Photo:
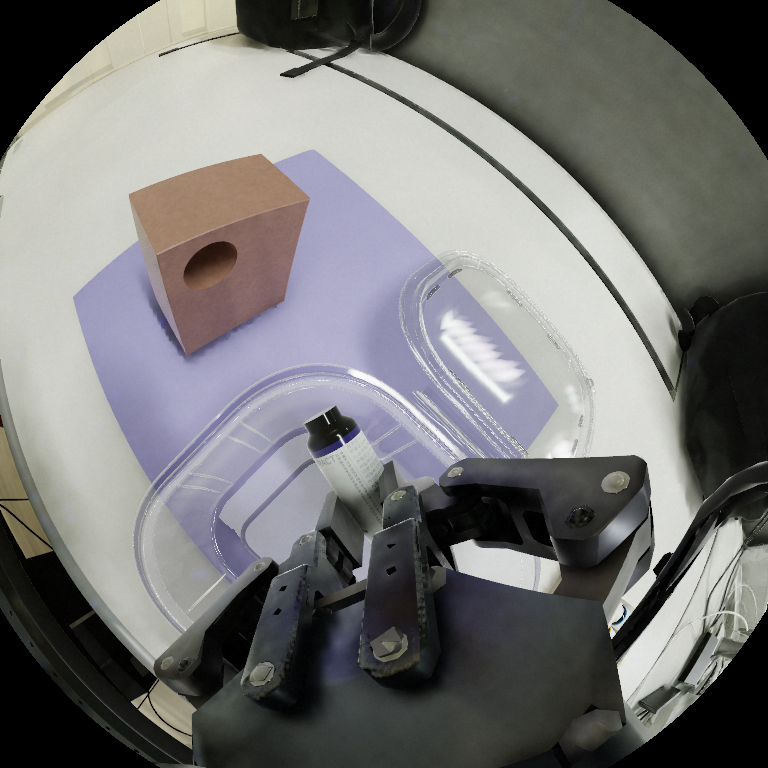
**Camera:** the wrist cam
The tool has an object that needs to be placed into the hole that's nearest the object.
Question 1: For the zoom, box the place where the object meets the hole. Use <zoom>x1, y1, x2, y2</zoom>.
<zoom>0, 130, 470, 600</zoom>
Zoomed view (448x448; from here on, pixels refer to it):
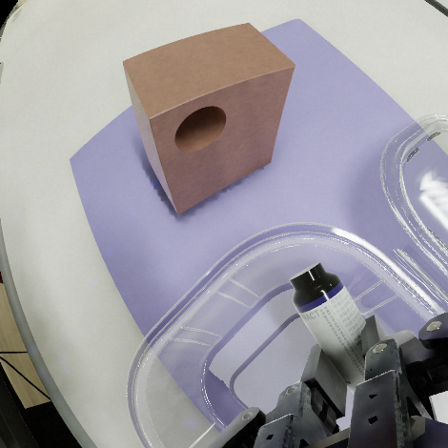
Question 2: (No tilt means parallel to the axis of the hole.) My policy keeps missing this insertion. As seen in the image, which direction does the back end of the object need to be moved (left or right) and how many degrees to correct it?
Right, 9 degrees
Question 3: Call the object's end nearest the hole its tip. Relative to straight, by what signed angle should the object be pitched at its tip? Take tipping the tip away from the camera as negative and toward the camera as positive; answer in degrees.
-10°
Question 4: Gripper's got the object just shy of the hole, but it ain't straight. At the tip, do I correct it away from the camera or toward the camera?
Away
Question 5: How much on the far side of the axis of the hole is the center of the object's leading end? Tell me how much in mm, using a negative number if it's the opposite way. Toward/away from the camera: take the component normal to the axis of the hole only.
16
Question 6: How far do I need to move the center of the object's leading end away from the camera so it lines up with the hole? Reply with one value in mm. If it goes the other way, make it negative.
-16
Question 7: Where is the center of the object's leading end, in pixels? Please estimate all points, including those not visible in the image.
(304, 270)
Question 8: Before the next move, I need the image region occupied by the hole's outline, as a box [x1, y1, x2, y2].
[174, 106, 226, 152]
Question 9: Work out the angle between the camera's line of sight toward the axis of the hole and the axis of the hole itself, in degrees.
51
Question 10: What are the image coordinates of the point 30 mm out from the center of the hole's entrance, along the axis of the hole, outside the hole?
(231, 174)
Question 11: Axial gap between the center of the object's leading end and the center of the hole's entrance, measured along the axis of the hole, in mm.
80 mm
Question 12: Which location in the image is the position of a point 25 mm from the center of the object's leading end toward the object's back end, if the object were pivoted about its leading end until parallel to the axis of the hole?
(341, 314)
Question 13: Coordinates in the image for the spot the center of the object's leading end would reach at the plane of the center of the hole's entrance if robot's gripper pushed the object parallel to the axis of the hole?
(211, 146)
